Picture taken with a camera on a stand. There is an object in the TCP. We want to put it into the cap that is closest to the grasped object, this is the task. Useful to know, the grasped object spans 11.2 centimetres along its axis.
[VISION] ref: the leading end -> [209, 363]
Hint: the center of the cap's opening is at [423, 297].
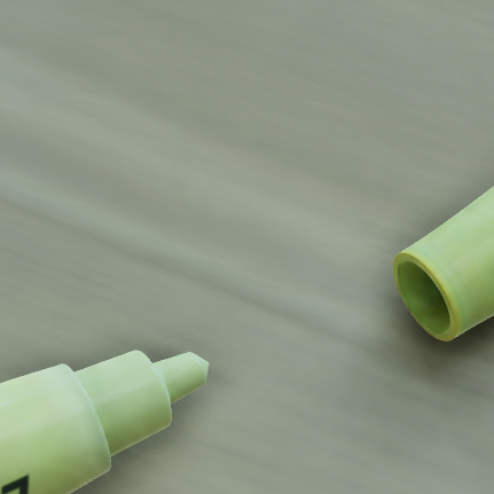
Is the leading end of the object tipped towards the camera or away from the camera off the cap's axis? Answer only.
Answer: away

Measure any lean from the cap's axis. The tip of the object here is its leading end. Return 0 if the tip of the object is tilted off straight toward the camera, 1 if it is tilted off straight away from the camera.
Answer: 1

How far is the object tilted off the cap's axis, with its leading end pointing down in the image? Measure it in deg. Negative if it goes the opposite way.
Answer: 7

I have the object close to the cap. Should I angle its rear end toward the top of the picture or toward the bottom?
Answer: Bottom

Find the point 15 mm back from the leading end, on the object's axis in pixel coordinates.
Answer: [113, 405]

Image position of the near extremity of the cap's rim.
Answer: [438, 289]

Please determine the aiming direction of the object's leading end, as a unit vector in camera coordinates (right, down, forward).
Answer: [0.84, -0.36, 0.42]

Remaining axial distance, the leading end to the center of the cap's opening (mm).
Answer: 34.1 mm

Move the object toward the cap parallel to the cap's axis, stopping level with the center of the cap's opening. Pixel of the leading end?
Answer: [396, 252]
